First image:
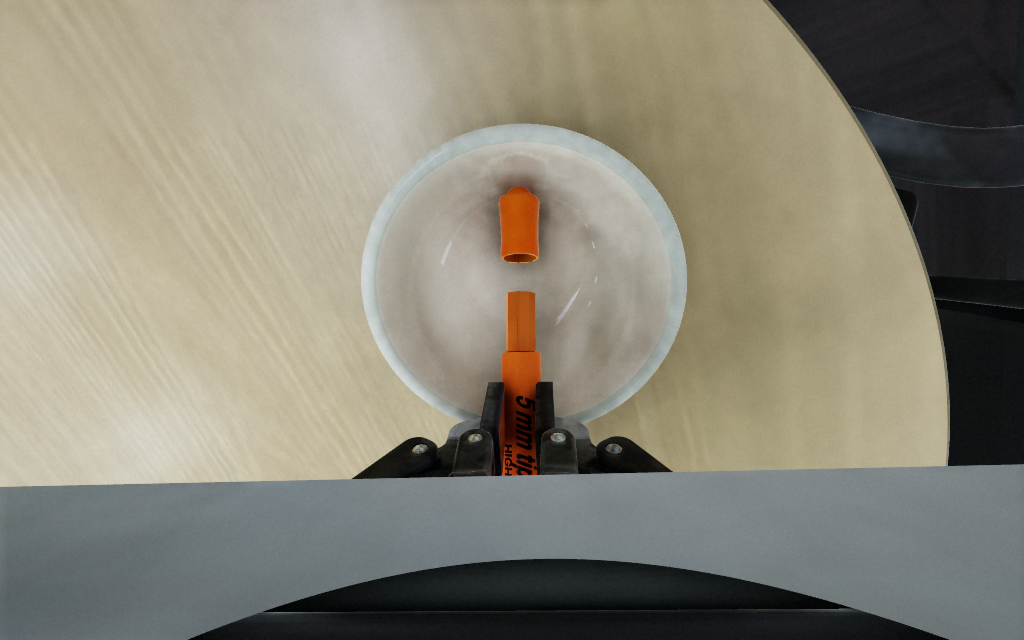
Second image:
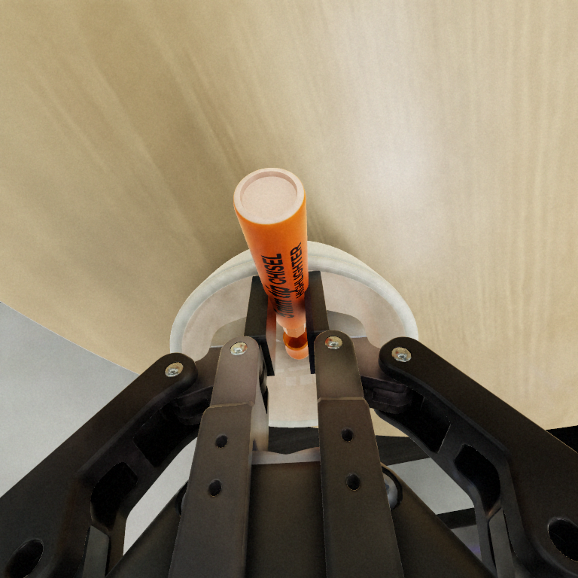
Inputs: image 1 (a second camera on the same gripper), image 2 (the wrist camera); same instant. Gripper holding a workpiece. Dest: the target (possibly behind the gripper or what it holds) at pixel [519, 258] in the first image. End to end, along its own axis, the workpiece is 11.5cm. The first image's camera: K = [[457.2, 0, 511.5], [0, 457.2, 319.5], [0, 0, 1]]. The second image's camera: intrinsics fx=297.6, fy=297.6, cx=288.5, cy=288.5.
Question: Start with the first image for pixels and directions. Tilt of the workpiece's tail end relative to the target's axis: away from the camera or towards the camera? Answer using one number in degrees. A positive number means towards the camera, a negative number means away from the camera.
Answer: 0

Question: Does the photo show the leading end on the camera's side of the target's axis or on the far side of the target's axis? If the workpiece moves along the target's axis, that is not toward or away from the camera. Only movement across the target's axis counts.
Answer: Far side
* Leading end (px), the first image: (520,293)
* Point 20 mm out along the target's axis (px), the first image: (520,301)
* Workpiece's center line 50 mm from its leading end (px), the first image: (521,405)
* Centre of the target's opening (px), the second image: (296,336)
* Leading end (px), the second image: (294,326)
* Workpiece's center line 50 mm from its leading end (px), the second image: (288,295)
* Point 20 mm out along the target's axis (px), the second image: (294,328)
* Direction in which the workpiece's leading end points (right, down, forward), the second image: [0.07, 0.39, 0.92]
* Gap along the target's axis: 16.2 mm
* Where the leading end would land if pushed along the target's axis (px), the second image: (296,333)
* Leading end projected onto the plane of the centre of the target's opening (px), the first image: (520,259)
